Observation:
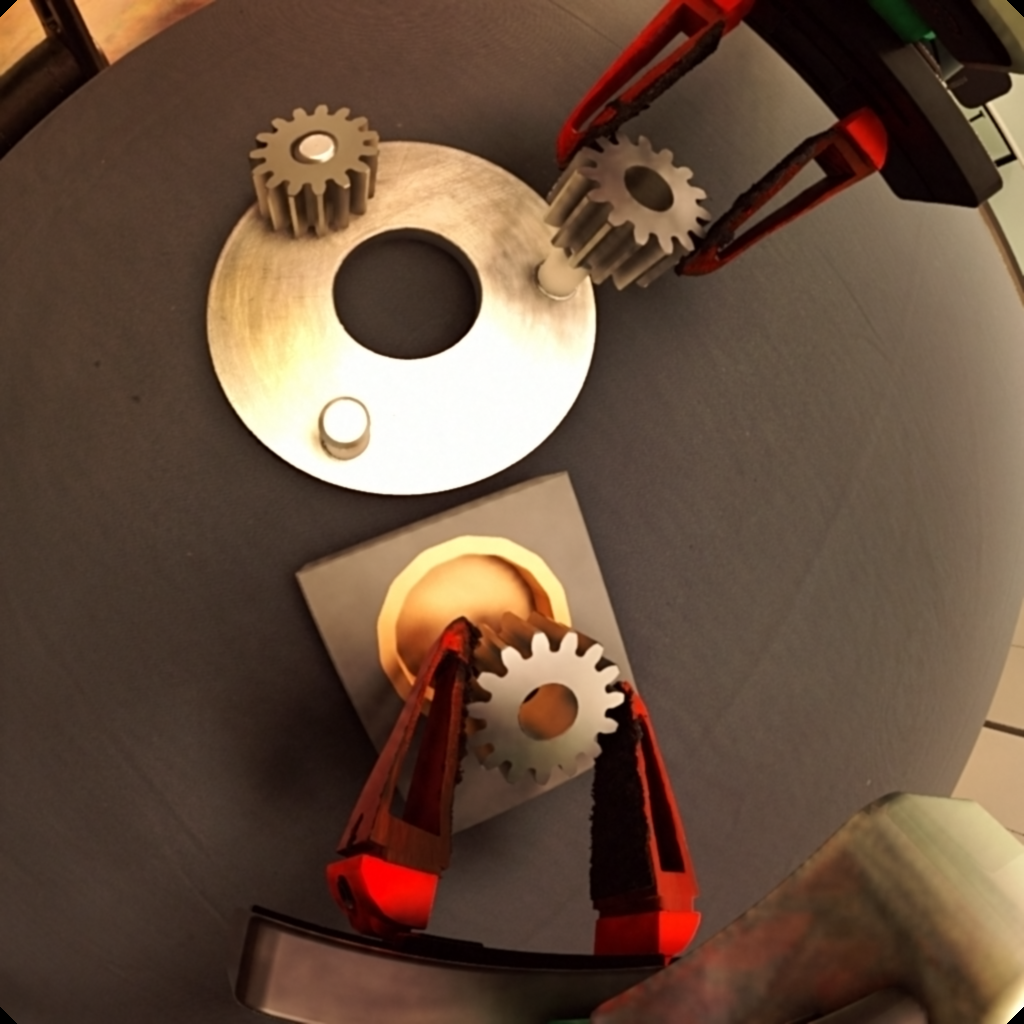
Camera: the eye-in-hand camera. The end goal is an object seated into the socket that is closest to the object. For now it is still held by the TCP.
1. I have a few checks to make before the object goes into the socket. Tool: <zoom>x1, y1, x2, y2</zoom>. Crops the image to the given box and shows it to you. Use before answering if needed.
<zoom>320, 510, 770, 960</zoom>
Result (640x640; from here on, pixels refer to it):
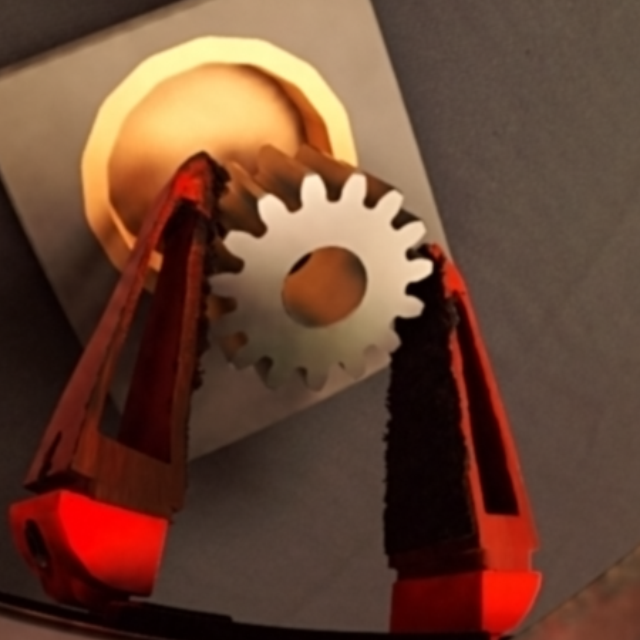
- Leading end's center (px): (279, 242)
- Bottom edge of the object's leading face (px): (279, 334)
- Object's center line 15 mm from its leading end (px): (305, 268)
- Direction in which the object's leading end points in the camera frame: [-0.30, 0.00, 0.95]
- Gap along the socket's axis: 2 mm

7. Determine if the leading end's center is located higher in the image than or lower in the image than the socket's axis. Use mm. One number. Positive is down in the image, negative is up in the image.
14

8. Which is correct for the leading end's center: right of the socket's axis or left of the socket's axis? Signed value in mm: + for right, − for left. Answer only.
11

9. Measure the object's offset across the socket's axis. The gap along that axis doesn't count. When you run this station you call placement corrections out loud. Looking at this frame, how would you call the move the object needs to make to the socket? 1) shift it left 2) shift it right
1
